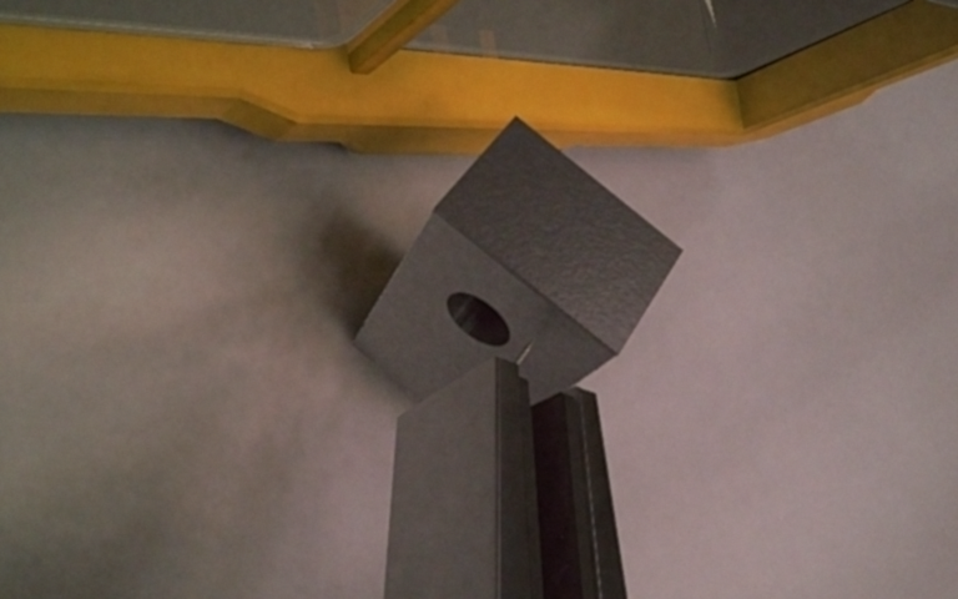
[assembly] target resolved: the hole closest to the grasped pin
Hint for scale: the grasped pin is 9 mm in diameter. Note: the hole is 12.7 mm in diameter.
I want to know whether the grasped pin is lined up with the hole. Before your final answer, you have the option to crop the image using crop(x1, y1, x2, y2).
crop(320, 180, 640, 500)
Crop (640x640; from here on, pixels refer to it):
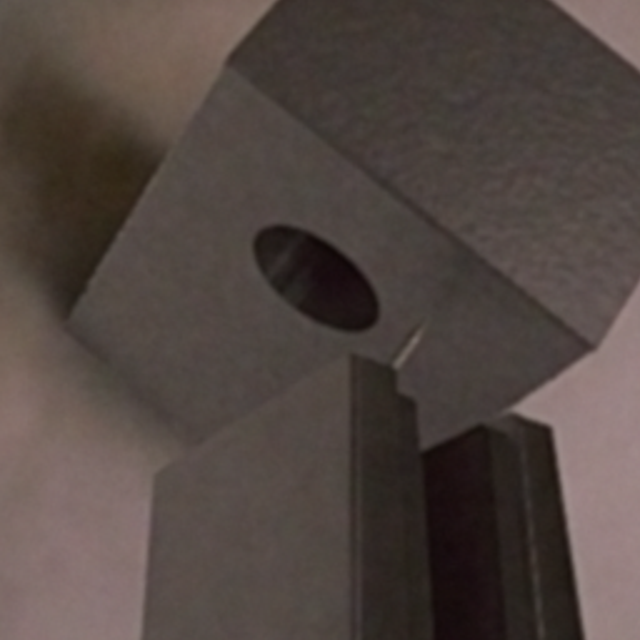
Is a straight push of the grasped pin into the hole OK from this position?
Not yet. Tilt the grasped pin's tail end 4° towards the camera, pivoting on its leading end. Shift the grasped pin 9.4 mm left and 6.8 mm away from the camera. Then push it straight in.
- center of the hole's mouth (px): [315, 279]
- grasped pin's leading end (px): [429, 316]
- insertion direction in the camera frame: [0.52, -0.68, 0.52]
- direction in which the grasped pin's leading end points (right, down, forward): [0.55, -0.70, 0.45]
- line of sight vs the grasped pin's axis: 63°
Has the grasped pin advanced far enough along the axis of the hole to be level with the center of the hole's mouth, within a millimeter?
yes
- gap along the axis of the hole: 0.4 mm
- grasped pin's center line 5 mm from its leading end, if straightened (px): [398, 360]
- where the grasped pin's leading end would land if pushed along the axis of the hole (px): [431, 312]
